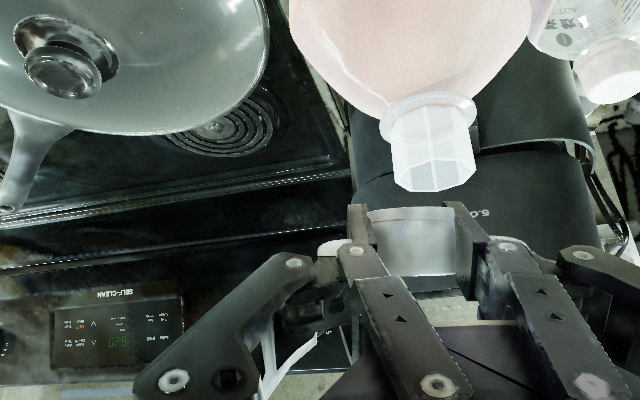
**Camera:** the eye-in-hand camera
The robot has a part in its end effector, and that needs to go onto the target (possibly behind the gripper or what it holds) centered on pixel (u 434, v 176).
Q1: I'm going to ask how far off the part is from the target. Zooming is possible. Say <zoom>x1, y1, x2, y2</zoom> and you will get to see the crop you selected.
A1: <zoom>310, 130, 540, 360</zoom>
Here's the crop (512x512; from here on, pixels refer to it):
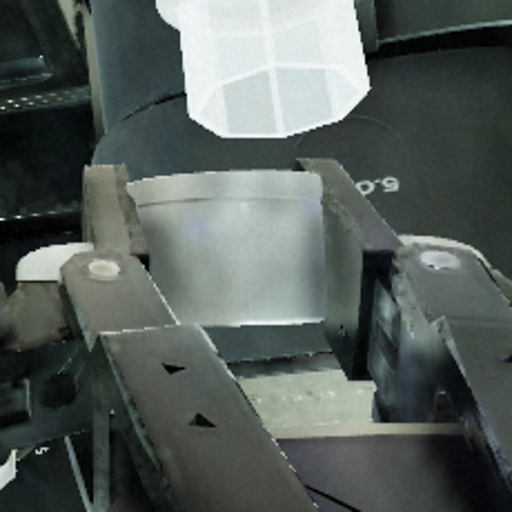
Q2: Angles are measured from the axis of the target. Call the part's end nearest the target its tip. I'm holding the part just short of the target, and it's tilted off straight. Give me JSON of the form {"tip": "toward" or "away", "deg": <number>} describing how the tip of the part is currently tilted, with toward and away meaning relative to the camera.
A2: {"tip": "toward", "deg": 14.3}
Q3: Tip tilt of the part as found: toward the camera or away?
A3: As found, the tip is tilted 14.3° toward the camera.
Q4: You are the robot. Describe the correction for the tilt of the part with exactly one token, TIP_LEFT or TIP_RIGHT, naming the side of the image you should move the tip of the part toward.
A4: TIP_LEFT
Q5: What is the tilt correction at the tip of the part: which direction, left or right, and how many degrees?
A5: Left, 3.8°
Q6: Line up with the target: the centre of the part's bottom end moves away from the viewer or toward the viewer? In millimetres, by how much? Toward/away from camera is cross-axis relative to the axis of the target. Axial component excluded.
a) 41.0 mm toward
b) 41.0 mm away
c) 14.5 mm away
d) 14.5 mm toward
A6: d
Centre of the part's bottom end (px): [220, 180]
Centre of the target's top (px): [276, 104]
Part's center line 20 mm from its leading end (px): [228, 302]
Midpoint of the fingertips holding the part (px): [205, 213]
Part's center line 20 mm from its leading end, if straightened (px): [235, 298]
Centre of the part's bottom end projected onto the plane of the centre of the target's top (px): [216, 151]
